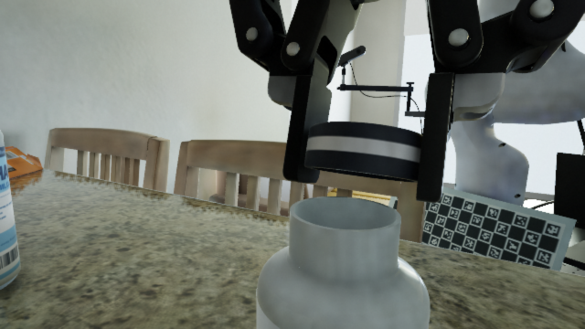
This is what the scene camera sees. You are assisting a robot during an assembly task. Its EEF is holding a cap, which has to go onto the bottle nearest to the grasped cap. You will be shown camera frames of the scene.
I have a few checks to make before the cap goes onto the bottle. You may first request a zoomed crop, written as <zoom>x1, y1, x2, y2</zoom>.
<zoom>190, 30, 420, 260</zoom>
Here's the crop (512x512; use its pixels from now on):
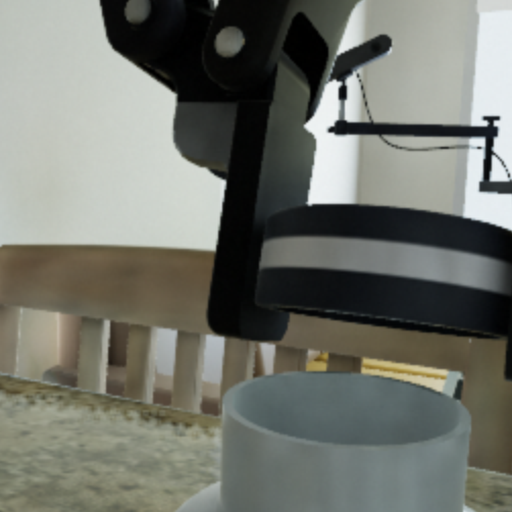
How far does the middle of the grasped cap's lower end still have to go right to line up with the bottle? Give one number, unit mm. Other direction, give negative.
-4.6
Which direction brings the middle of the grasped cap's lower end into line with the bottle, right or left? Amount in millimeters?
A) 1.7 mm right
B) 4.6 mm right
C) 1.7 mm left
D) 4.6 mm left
D
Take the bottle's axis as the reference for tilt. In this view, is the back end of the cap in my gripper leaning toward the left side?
No
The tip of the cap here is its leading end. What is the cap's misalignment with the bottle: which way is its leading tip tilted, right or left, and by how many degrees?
Left, 4 degrees
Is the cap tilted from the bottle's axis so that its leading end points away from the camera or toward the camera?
Toward
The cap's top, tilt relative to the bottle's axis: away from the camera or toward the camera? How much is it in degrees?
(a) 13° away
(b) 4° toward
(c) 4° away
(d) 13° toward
a
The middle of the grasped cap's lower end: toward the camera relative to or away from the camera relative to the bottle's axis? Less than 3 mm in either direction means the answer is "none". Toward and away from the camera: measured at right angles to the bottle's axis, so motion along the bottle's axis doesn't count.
Away
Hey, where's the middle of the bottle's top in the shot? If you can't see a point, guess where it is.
(343, 403)
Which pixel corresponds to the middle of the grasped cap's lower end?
(381, 322)
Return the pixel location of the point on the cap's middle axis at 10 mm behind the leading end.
(390, 258)
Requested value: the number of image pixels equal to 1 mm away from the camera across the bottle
2.4
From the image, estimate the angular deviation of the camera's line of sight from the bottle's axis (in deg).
72°
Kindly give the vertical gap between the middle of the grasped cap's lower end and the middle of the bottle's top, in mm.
7.2 mm
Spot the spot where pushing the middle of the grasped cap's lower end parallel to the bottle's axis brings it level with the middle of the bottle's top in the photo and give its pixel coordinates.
(378, 368)
